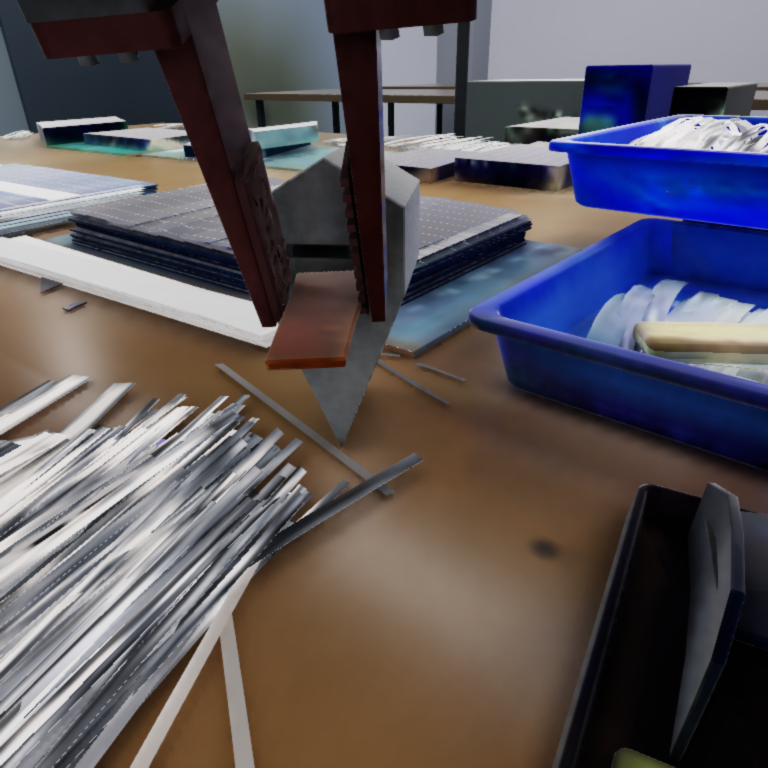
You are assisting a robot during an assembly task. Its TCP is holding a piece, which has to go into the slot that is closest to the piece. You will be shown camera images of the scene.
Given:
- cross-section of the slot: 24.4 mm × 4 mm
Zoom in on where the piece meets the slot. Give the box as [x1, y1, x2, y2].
[160, 140, 400, 380]
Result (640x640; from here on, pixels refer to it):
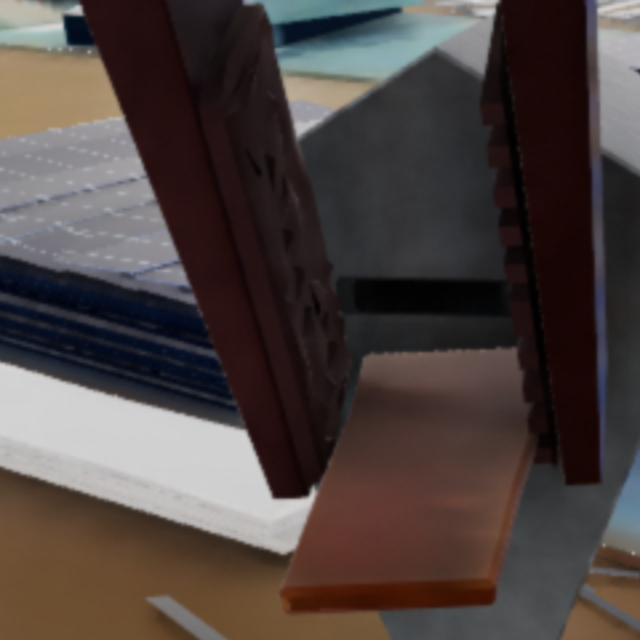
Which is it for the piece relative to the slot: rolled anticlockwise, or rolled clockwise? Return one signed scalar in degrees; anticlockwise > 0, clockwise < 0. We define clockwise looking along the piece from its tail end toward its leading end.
+1.8
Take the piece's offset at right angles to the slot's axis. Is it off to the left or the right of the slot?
right
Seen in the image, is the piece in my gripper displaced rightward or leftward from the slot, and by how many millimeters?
Rightward, 2.5 mm
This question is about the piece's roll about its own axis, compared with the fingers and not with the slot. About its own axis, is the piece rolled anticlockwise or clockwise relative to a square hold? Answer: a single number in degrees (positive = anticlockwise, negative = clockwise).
-1.3
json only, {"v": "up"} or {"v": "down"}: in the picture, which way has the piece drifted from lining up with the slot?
{"v": "down"}
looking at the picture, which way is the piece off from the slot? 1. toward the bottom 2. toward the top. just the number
1
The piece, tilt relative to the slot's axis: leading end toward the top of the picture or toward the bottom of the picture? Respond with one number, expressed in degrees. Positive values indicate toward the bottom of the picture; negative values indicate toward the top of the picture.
-0.1
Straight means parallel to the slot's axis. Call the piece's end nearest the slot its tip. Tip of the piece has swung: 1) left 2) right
1
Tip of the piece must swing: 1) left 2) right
2
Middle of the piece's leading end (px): (459, 358)
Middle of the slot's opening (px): (450, 297)
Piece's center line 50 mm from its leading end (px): (408, 528)
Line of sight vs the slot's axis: 20.7 degrees
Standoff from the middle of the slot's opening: 0.0067 m
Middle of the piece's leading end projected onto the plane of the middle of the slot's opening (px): (471, 342)
